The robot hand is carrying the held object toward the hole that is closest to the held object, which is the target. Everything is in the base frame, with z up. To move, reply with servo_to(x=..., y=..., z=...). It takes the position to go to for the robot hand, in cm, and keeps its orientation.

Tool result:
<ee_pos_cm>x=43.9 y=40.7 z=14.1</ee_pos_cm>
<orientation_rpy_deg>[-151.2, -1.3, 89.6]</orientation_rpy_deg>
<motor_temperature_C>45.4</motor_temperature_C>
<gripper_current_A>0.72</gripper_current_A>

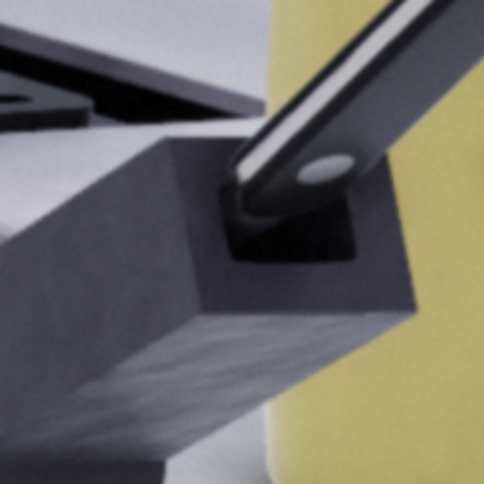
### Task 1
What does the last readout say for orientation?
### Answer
[-151.2, -1.3, 89.6]
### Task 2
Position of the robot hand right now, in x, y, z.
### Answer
x=43.9 y=40.7 z=14.1
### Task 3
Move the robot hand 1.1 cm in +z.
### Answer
servo_to(x=43.9, y=40.7, z=15.2)
